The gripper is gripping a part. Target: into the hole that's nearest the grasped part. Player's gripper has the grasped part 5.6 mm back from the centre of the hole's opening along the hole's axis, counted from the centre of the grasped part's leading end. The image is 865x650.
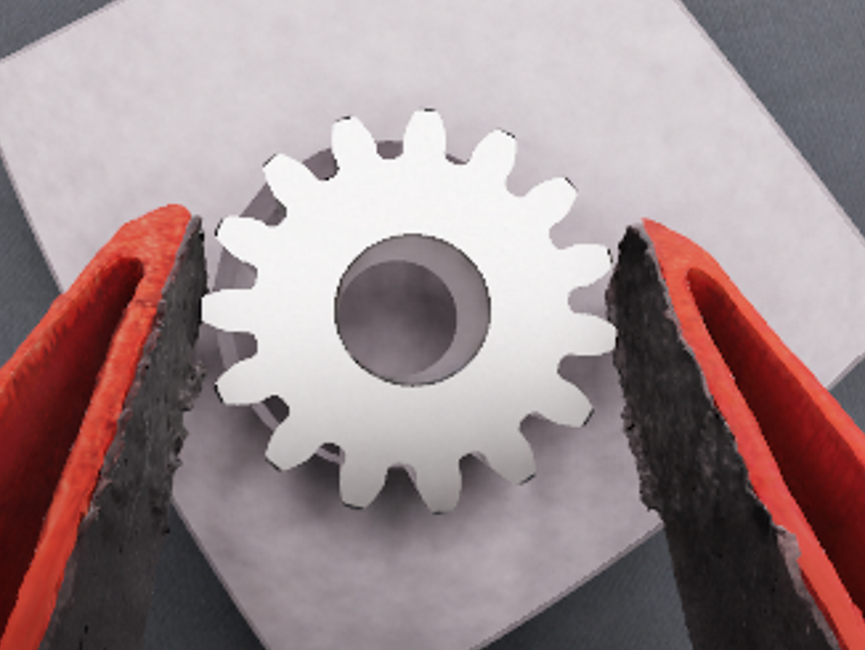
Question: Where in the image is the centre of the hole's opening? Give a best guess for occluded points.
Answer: (381, 301)

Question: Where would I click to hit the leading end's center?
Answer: (397, 318)

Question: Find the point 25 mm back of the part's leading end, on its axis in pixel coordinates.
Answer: (412, 310)

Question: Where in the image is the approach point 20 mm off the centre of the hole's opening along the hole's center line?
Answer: (382, 280)

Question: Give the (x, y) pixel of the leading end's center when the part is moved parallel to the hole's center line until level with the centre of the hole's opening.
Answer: (396, 322)

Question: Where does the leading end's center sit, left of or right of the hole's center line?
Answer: right

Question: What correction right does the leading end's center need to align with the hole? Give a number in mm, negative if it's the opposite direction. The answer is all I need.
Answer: -2.0

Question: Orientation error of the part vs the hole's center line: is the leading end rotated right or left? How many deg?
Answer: left, 3 degrees

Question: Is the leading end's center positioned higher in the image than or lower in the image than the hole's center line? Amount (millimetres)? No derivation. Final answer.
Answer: lower, 2.9 mm

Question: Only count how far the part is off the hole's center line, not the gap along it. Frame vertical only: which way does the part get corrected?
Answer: Toward the top

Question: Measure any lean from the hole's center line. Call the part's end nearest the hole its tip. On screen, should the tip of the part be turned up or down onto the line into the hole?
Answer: down

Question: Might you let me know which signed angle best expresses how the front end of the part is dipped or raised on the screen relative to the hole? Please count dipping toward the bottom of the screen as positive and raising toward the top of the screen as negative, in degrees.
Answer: -4°
